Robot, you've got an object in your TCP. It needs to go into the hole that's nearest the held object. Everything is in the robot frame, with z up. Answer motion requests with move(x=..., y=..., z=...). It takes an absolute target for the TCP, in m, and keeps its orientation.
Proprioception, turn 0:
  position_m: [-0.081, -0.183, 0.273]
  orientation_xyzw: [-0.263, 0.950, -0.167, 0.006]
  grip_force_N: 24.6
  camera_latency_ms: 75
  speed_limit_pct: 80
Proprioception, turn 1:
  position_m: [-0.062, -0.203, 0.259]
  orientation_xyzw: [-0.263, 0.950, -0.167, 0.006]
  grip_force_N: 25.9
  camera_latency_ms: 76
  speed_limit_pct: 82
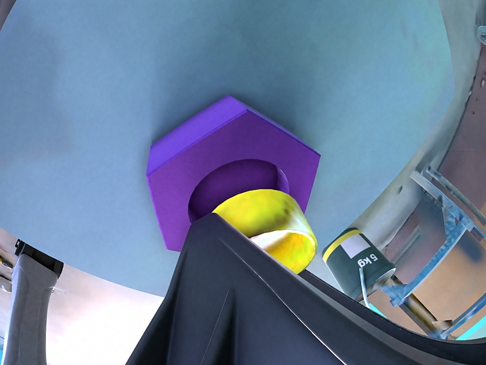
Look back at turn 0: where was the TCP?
[-0.081, -0.183, 0.273]
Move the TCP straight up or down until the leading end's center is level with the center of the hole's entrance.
move(x=-0.062, y=-0.203, z=0.253)
